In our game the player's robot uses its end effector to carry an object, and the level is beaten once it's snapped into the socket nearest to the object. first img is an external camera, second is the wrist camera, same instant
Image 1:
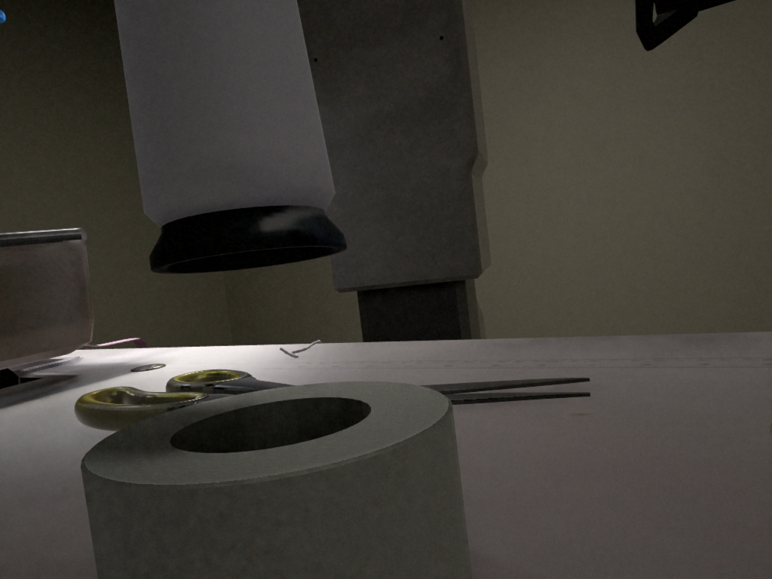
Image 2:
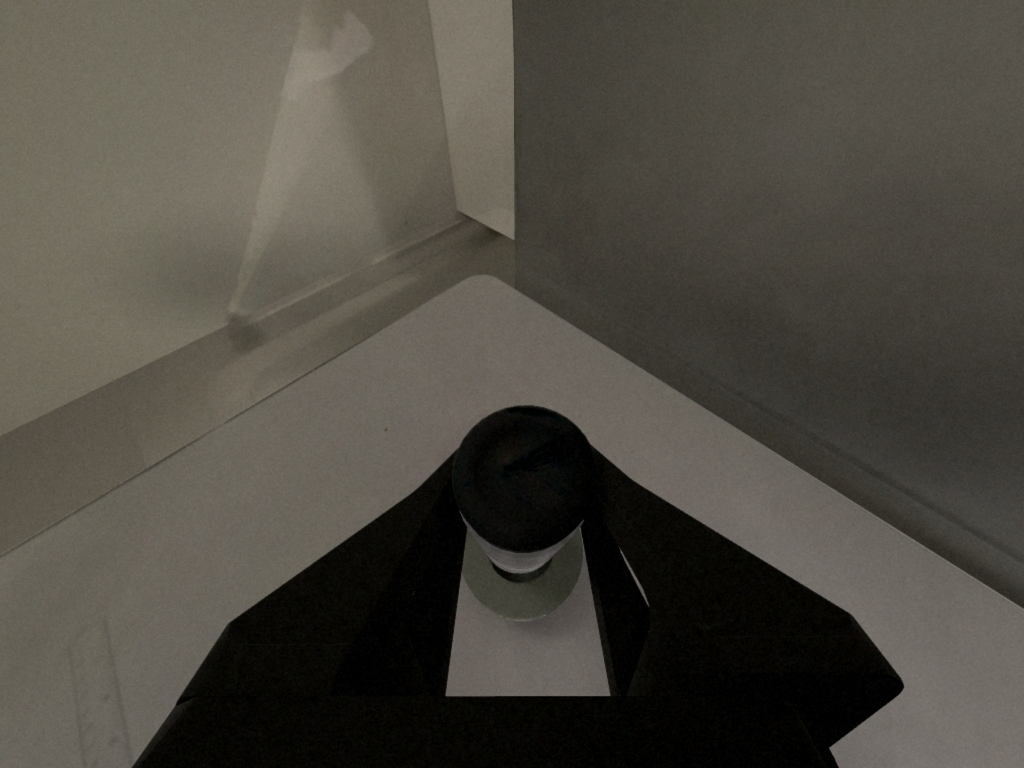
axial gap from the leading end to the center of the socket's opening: 37.2 mm
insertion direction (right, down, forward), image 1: [0.12, 0.99, 0.08]
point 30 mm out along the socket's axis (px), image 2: [519, 534]
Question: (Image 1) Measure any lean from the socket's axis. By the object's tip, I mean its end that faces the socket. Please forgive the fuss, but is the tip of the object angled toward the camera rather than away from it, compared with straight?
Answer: Yes
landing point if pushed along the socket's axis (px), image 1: [273, 421]
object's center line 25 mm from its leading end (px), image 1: [237, 150]
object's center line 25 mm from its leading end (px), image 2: [517, 526]
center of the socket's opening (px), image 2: [520, 544]
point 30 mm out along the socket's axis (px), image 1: [255, 292]
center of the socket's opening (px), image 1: [272, 421]
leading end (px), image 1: [251, 260]
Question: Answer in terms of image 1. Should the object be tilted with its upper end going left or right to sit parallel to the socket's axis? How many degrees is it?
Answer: 0°
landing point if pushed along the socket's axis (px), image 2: [520, 545]
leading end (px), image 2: [519, 531]
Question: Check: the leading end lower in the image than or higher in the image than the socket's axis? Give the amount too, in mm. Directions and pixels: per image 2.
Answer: 0.4 mm lower
